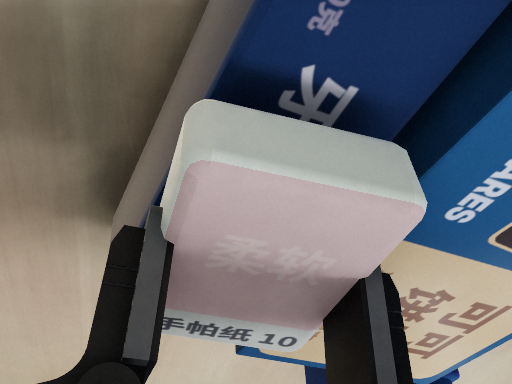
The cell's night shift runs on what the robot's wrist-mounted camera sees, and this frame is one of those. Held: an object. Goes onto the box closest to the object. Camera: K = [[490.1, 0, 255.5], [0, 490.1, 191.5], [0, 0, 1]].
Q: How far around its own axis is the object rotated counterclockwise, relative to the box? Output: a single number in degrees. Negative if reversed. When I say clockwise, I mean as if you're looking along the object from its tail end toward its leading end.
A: 5

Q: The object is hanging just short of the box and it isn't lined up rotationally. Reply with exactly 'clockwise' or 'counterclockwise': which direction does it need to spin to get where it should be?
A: clockwise

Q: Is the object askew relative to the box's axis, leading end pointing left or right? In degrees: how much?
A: right, 1 deg

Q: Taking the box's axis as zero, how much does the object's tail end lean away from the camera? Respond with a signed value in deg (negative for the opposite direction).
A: -1

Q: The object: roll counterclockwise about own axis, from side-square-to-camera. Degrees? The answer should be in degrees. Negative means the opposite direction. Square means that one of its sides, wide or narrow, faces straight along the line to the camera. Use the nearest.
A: -20

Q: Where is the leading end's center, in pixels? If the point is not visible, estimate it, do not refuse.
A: (255, 214)

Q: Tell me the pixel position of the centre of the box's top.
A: (252, 190)

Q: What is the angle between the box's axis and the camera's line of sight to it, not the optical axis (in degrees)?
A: 48 deg

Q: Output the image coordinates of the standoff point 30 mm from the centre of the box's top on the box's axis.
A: (255, 278)

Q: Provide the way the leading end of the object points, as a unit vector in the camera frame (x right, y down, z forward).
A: [-0.01, -0.73, 0.68]

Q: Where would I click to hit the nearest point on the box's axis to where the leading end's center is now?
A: (253, 214)

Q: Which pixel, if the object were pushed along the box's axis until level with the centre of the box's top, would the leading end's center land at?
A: (254, 190)
